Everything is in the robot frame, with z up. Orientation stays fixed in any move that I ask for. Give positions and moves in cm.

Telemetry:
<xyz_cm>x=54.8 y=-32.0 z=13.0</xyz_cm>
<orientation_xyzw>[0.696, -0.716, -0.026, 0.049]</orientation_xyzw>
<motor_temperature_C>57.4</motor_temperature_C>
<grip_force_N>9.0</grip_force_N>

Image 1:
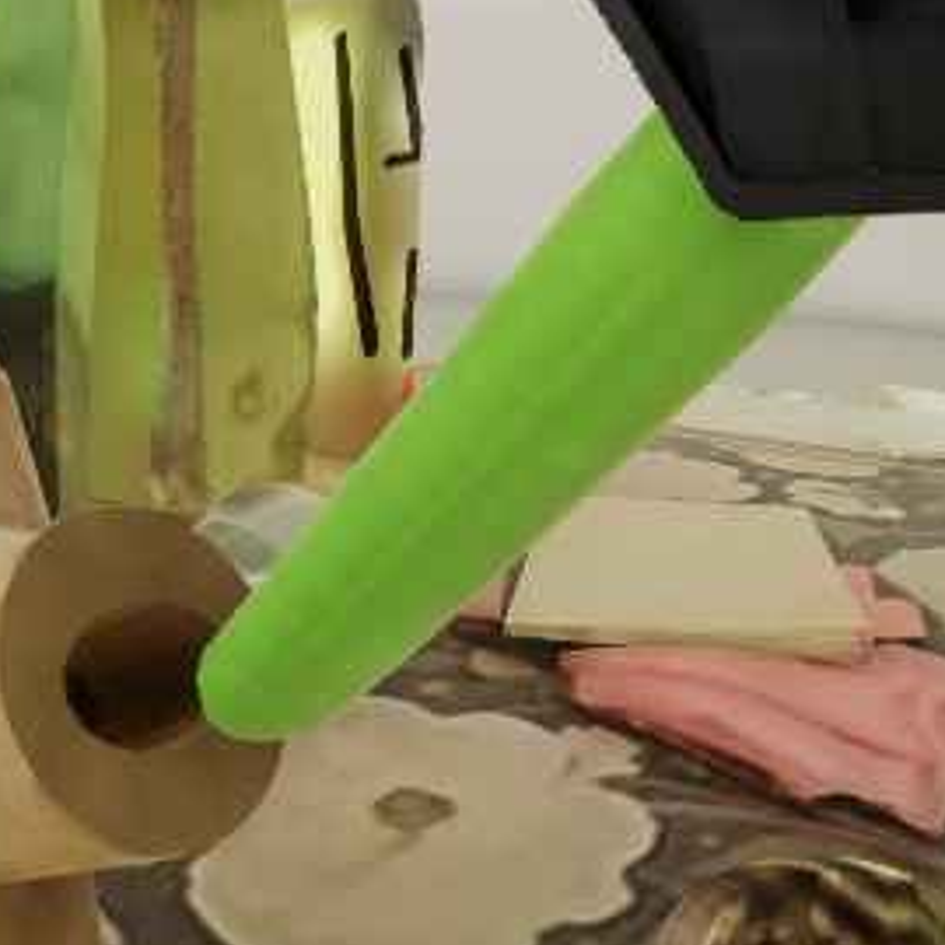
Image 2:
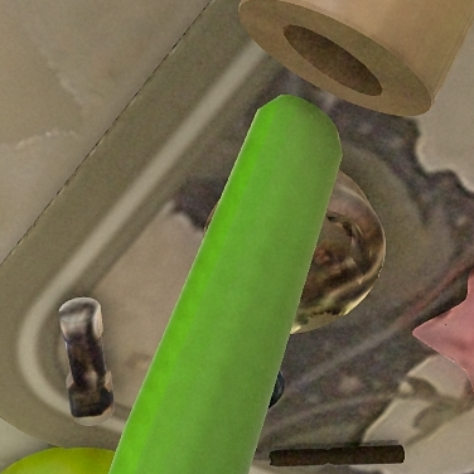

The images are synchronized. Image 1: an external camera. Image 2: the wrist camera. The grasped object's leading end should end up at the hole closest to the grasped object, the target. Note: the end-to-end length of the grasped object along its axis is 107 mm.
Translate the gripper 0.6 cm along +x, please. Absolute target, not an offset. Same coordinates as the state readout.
x=55.4 y=-32.0 z=13.0
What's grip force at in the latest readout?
9.0 N
